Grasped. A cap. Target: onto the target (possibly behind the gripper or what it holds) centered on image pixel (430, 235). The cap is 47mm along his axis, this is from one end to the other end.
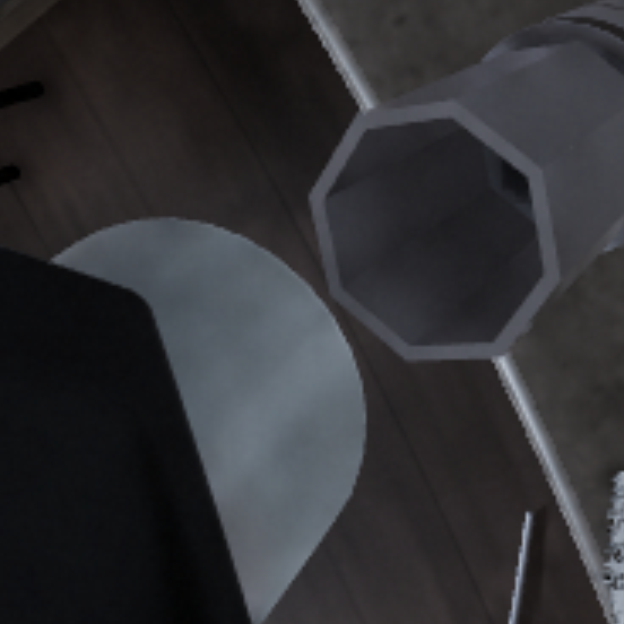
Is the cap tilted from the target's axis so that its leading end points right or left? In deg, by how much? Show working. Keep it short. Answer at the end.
Leading end at (199, 387)
10 mm back along its center line: (141, 443)
If it were straight, that would be at (128, 433)
The difference has a component of 13.6 px right
At about 12.02 px/mm, that's 13.6 / 12.02 = 1.1 mm
Its back end leans asin(1.1 / 10) = 6° that way, so its leading end points left
Answer: left, 6 deg
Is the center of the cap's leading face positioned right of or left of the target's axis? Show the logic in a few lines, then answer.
Leading end at (199, 387), target at (430, 235)
Gap along the axis ≈ 23.2 mm
Pushed straight on, it lands at (326, 302)
Its miss has a component of 92.6 px left
Scale that way ≈ 10.3 px/mm
Offset = 92.6 / 10.3 = 9.0 mm
Answer: left
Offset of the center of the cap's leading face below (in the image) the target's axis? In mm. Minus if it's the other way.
+9.6
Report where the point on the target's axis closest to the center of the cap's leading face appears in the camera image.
(316, 313)
